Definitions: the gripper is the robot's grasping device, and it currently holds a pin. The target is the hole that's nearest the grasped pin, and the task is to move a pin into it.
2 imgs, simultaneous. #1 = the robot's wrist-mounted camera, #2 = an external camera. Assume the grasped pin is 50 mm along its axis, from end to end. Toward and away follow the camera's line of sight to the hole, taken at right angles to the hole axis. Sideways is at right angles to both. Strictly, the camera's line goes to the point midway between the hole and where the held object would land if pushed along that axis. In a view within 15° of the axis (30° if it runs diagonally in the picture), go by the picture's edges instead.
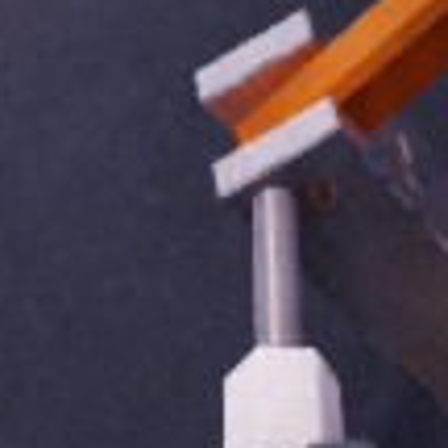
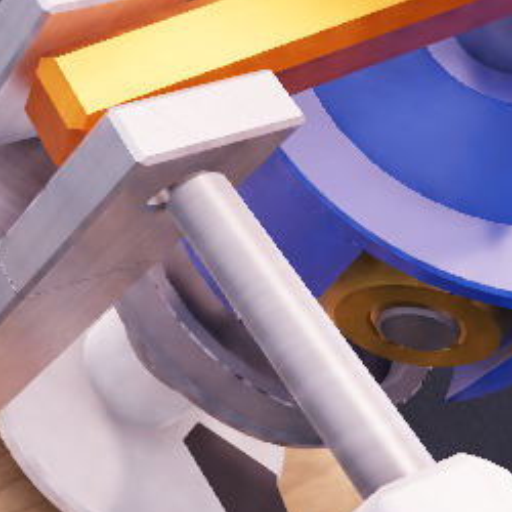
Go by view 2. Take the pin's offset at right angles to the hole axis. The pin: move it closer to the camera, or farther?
Farther

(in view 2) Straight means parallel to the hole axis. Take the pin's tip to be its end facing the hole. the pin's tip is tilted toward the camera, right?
no

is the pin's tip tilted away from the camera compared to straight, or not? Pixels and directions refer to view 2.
yes

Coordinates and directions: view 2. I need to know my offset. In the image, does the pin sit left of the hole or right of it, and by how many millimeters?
Right of it, 1.3 mm

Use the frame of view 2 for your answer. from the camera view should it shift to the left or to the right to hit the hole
to the left

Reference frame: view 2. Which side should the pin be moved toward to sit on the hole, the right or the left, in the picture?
left

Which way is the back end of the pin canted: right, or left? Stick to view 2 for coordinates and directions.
It's canted right.
